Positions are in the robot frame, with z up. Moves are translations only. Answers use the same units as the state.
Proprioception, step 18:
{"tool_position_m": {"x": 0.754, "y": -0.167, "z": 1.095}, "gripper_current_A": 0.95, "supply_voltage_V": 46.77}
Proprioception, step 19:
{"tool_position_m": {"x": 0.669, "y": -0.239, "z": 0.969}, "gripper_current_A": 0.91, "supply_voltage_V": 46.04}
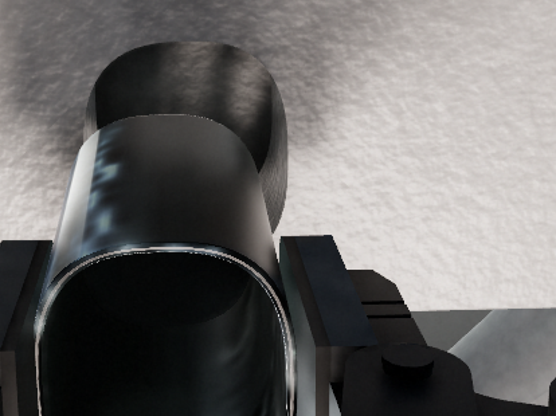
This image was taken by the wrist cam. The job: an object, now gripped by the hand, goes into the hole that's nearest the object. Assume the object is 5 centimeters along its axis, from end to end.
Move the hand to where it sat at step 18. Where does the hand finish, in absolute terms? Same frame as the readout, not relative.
{"x": 0.754, "y": -0.167, "z": 1.095}
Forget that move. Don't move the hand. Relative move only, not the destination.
{"x": 0.000, "y": 0.000, "z": 0.000}
